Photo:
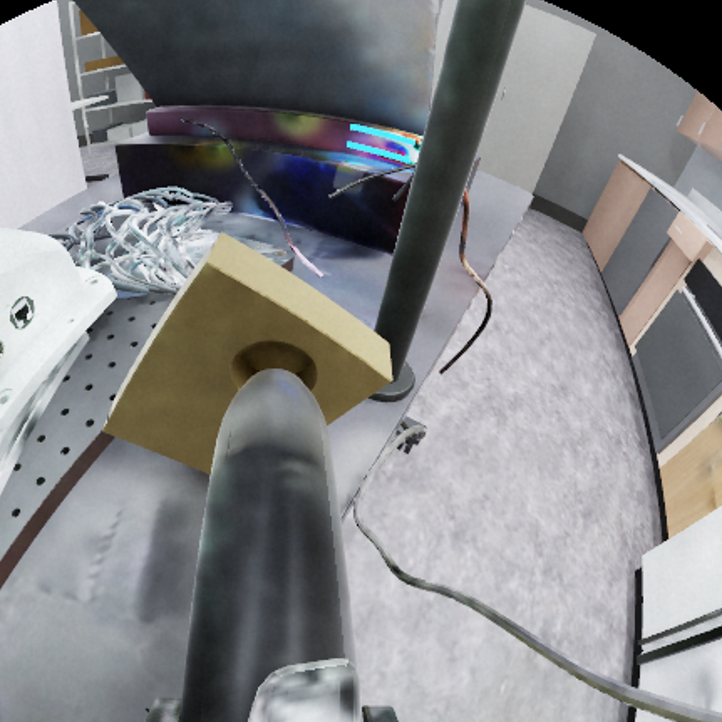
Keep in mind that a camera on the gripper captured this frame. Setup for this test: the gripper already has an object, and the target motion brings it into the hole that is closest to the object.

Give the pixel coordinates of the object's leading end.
[274, 393]
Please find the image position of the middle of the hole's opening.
[273, 374]
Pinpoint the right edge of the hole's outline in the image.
[317, 380]
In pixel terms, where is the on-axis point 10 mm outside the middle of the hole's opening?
[271, 389]
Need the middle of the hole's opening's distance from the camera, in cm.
20.0 cm
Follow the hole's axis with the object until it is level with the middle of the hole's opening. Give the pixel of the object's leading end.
[278, 367]
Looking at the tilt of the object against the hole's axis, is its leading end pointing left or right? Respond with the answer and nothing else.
left
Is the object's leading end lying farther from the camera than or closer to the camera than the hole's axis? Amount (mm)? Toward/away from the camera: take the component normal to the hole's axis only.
4.4 mm closer
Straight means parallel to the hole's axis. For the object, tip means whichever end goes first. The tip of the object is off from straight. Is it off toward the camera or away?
away
